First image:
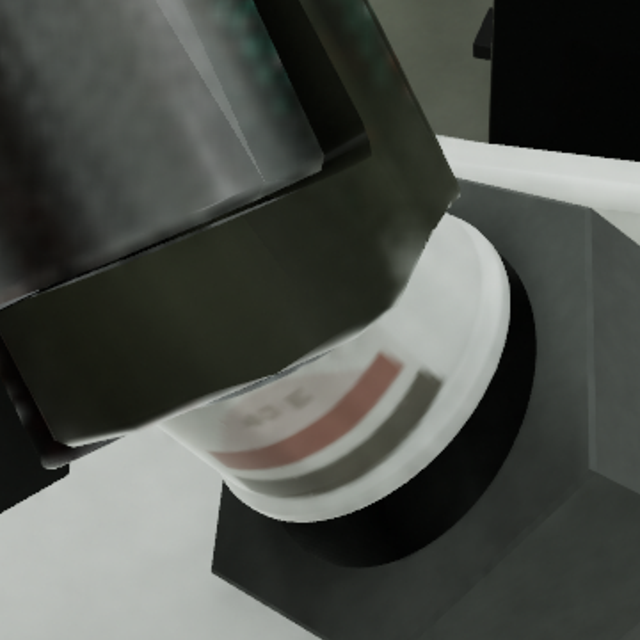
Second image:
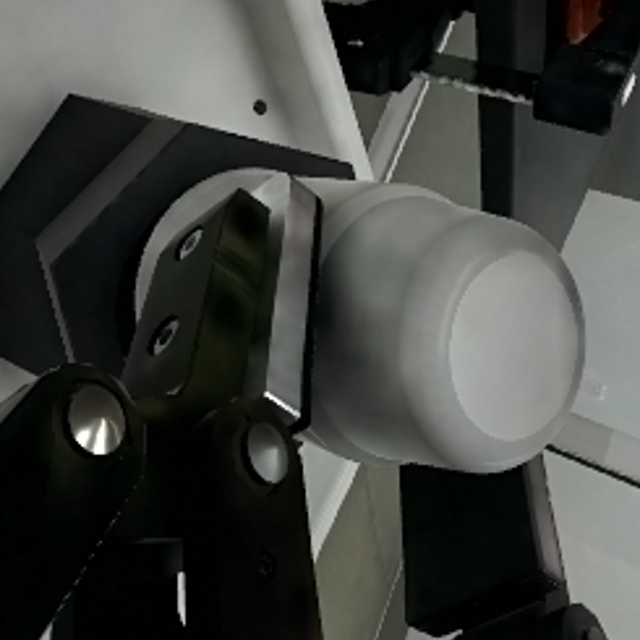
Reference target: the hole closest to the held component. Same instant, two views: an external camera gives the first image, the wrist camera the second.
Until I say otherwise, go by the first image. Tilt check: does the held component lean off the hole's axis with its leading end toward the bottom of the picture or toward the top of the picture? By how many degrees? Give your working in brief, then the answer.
Leading end at (367, 365)
10 mm back along its center line: (319, 324)
If it were straight, that would be at (313, 337)
The difference has a component of 14.7 px toward the top of the picture
At about 8.2 px/mm, that's 14.7 / 8.2 = 1.8 mm
Its tail end leans asin(1.8 / 10) = 10° that way, so its leading end points toward the bottom of the picture
So: 10° down
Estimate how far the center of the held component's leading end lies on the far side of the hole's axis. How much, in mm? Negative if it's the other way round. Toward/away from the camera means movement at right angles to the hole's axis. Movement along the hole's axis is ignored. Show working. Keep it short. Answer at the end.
The first image: leading end at (367, 365), hole at (394, 392)
The second image: leading end at (247, 287), hole at (236, 299)
Let g be the gap along the axis, d the offset away from the first image's camera, and s the offset downward in the first image
s ≈ -1.6 mm
In the first image it looks 4.7 mm out along the axis: 0.73 g + 0.68 d = 4.7
In the second image it looks 0.5 mm out along the axis: 0.36 g - 0.71 d - 0.61 s = 0.5
Solving: g = 3.9 mm, d = 2.7 mm
So: 2.7
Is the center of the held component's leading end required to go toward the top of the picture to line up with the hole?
no
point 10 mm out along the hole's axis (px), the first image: (341, 366)
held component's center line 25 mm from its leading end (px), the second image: (317, 303)
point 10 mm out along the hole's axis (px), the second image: (252, 311)
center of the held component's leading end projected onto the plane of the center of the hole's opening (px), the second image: (241, 283)
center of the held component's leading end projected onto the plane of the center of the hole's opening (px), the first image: (387, 375)
